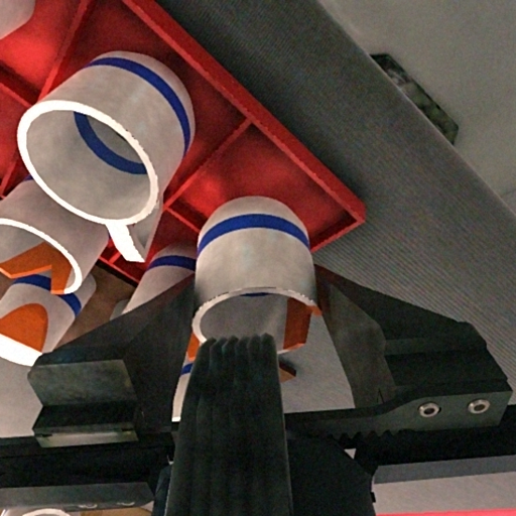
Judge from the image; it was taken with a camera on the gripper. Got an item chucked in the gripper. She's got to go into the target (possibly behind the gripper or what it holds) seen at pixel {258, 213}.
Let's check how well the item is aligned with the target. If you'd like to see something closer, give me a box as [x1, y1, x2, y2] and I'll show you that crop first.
[130, 50, 440, 360]
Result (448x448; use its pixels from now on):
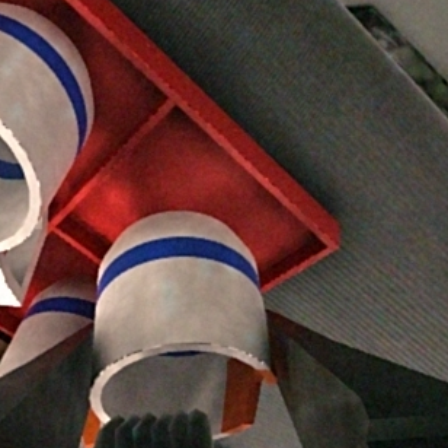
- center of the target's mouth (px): (186, 236)
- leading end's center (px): (177, 261)
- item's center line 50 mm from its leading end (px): (183, 377)
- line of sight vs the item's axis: 45°
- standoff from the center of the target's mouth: 14.4 mm
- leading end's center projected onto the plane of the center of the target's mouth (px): (184, 237)
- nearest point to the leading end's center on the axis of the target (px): (178, 261)
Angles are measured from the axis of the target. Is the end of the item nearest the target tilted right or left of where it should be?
left
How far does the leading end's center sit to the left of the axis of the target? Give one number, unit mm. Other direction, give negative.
0.6
